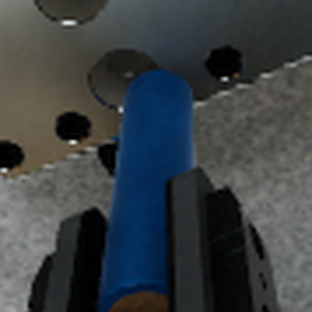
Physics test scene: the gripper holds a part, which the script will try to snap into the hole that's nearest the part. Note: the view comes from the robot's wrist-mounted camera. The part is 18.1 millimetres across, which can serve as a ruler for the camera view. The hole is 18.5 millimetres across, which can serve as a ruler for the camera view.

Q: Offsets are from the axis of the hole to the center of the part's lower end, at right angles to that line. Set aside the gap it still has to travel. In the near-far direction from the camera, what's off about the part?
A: It's too far from the camera.

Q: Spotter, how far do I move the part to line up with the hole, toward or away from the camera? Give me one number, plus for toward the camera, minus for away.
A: +3.3 mm

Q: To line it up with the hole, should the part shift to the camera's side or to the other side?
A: the camera's side

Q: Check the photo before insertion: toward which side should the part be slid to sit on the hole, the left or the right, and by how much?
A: The left, 9.2 mm
